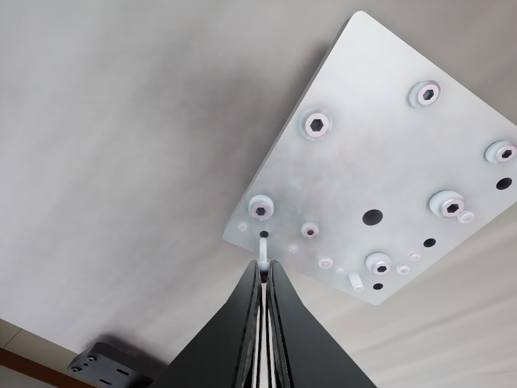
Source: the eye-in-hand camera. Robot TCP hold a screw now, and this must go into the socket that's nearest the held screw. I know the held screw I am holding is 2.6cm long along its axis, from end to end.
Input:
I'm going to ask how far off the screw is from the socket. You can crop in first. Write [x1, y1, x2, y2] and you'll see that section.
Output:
[200, 200, 300, 300]
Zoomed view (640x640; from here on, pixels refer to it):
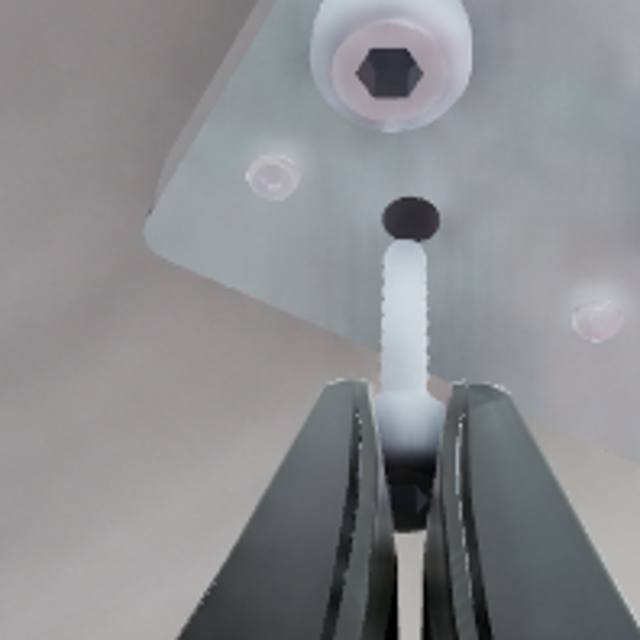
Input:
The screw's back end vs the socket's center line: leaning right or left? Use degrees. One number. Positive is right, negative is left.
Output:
+1
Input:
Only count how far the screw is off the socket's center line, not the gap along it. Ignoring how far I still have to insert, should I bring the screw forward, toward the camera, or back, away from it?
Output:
I should bring it forward.
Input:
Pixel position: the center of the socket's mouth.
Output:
[411, 220]
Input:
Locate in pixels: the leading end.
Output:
[405, 253]
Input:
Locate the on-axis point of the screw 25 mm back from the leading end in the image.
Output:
[402, 492]
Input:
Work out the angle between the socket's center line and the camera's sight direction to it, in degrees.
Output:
39°
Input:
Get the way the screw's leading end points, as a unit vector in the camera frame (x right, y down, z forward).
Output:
[0.03, -0.47, 0.88]
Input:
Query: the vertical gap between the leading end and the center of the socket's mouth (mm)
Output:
2 mm
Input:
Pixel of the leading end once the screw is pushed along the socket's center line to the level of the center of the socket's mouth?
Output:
[405, 238]
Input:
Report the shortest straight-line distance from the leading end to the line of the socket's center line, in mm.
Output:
2 mm
